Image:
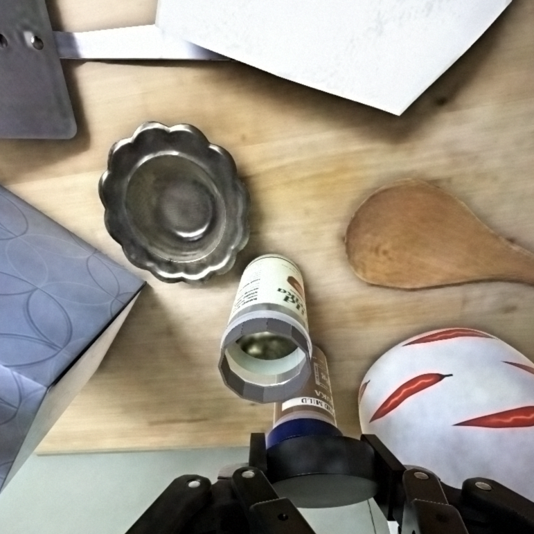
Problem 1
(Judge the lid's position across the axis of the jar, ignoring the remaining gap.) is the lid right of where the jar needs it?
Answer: yes
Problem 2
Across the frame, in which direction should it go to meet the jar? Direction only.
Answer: left
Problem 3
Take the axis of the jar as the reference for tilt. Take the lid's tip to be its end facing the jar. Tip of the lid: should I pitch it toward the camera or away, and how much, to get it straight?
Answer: Away, 17°
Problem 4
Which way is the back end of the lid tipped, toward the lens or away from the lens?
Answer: Away from the lens
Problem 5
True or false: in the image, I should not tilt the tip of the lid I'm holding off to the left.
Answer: True
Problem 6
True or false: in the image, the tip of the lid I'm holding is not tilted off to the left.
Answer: False
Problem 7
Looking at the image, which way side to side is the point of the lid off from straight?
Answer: Left
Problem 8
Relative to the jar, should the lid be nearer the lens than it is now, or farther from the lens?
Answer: Nearer
